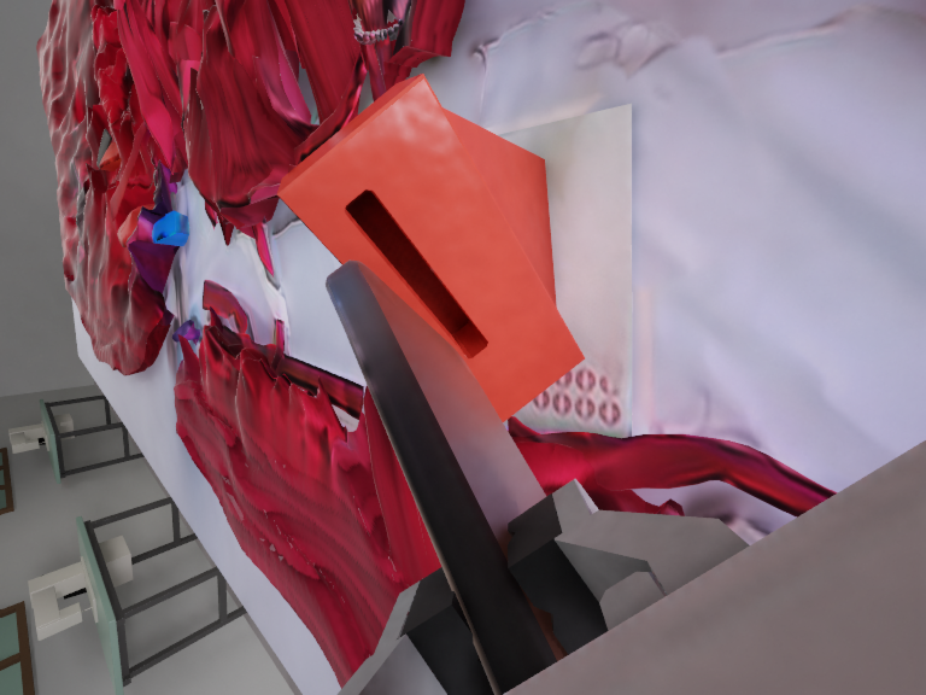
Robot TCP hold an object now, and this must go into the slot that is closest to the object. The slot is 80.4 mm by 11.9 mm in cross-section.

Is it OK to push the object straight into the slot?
Not yet. Tilt the object's tail end 10° to the left and 22° toward the top of the picture, pivoting on its leading end. Move the object 12.9 mm to the right and 3.3 mm toward the top of the picture. Then guide it straight in.
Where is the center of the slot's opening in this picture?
(426, 286)
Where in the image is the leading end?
(404, 319)
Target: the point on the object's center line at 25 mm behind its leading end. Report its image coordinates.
(435, 375)
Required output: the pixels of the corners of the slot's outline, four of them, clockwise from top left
(341, 209), (369, 186), (490, 344), (469, 360)
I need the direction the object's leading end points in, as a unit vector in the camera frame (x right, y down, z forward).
[-0.46, -0.73, 0.51]
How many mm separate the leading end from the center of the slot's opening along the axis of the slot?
18.3 mm
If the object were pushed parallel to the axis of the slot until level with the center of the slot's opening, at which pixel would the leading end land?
(393, 299)
